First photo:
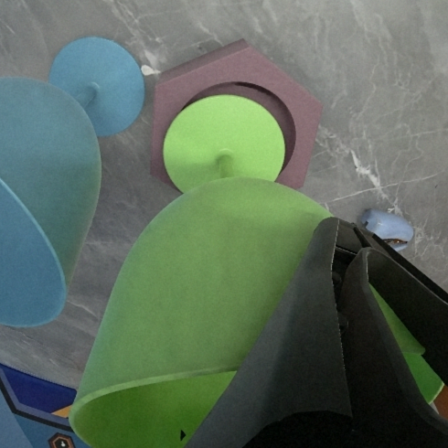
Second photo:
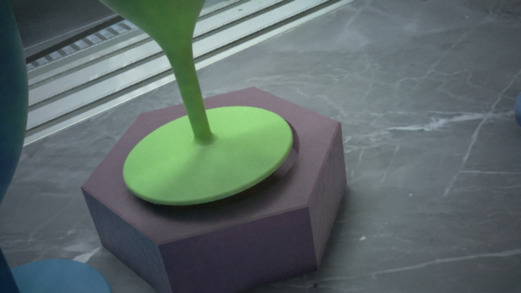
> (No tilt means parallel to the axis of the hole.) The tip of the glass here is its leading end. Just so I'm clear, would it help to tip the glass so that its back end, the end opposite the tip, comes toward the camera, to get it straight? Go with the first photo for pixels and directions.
No
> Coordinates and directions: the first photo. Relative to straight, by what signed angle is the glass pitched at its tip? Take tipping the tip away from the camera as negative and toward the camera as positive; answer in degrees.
-4.3°
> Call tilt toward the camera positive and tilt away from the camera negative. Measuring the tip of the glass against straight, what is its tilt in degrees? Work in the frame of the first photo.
-4.3°
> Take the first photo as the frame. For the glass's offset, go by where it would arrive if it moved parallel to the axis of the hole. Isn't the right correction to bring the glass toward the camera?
Yes
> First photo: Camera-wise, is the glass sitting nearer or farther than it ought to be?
farther
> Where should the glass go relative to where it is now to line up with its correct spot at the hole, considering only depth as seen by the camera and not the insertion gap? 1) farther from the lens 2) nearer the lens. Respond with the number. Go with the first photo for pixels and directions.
2
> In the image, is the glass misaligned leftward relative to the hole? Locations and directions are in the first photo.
Yes
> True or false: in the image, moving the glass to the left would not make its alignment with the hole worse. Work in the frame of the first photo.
False
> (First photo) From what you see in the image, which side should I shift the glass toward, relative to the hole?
The right
